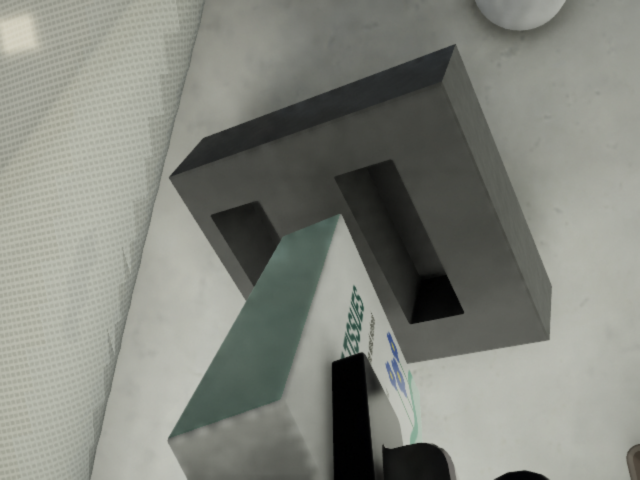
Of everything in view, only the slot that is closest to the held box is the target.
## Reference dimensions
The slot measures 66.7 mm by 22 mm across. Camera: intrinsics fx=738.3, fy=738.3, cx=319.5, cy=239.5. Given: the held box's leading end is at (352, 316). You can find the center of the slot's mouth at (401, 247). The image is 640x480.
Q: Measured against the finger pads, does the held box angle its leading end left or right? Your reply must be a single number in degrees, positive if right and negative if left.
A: 1
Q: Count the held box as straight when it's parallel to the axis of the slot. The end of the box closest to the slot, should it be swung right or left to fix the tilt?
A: It should be swung right.
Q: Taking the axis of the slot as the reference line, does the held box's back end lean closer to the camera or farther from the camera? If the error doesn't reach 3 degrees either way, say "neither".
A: closer
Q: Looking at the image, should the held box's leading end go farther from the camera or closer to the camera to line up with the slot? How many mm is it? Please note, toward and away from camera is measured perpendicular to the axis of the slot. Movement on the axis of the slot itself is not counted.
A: closer, 4.4 mm
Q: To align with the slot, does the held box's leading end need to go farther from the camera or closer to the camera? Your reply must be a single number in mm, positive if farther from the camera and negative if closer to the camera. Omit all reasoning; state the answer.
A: -4.4
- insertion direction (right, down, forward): [0.27, -0.56, 0.78]
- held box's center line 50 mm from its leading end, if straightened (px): (307, 438)
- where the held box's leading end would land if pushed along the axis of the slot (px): (377, 249)
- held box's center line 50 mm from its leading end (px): (341, 389)
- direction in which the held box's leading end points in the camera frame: [0.10, -0.27, 0.96]
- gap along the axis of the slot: 36.9 mm
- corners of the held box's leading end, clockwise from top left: (281, 236), (341, 212), (420, 393), (362, 413)
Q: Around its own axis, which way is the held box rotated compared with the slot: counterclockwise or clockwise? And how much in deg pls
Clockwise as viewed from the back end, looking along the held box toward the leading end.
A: 0 degrees
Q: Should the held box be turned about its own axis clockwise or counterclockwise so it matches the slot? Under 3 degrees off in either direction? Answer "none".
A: none
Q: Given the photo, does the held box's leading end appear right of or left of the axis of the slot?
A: left
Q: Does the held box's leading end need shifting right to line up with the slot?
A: yes
